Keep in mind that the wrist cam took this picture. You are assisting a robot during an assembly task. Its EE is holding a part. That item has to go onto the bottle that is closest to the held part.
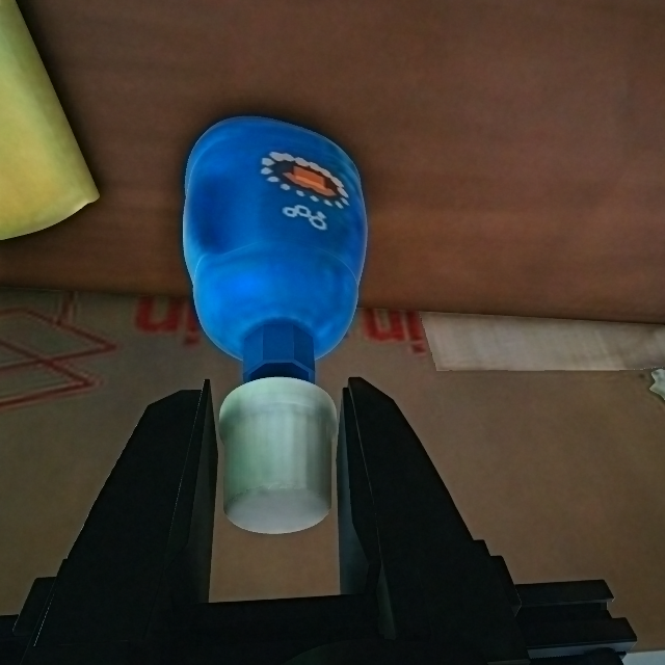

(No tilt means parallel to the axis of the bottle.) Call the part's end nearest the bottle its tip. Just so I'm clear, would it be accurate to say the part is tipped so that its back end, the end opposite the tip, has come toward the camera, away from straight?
Yes

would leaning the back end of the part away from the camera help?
yes

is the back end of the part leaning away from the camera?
no

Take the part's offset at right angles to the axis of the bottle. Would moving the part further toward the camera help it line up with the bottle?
No

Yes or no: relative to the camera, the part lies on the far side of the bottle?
No

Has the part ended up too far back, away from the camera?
No
